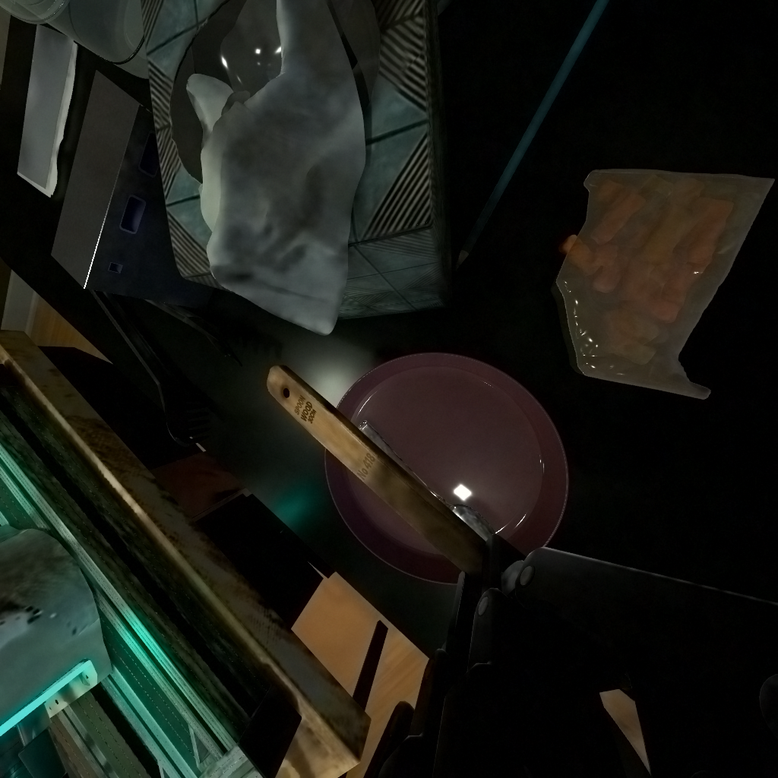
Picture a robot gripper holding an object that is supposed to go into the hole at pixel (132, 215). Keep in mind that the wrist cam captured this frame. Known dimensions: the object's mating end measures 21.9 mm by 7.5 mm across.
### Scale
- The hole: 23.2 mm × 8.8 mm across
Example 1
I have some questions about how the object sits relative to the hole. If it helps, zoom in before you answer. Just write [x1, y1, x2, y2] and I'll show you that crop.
[20, 0, 450, 430]
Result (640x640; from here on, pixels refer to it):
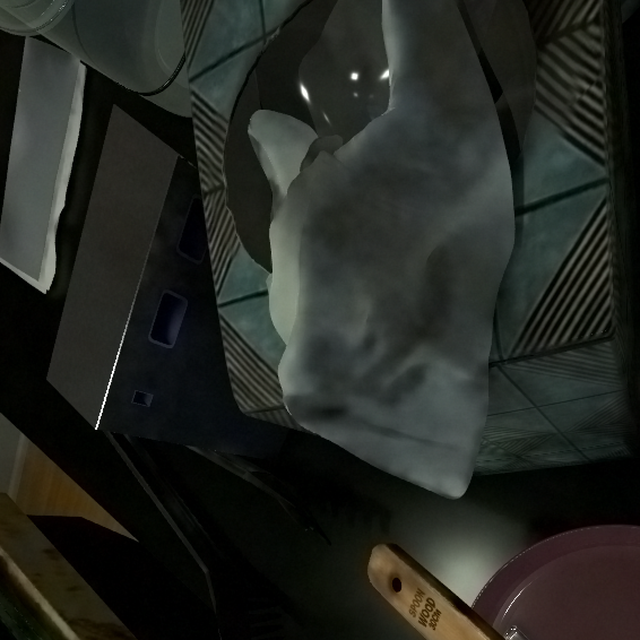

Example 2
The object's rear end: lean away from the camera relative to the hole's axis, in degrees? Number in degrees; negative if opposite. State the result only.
-15.0

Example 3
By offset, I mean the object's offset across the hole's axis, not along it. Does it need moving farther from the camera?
No.

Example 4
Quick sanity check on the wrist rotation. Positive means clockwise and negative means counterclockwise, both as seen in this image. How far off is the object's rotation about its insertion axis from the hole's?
-8.8°
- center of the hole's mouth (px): [168, 320]
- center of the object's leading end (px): [375, 556]
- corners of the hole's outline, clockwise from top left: [164, 291], [187, 302], [172, 346], [149, 338]
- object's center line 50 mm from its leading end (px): [447, 623]
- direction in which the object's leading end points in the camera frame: [-0.74, -0.54, 0.39]
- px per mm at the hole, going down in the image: 2.2
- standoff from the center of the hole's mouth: 156.8 mm
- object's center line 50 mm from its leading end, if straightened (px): [456, 631]
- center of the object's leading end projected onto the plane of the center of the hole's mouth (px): [164, 361]
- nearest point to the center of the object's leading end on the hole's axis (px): [392, 520]
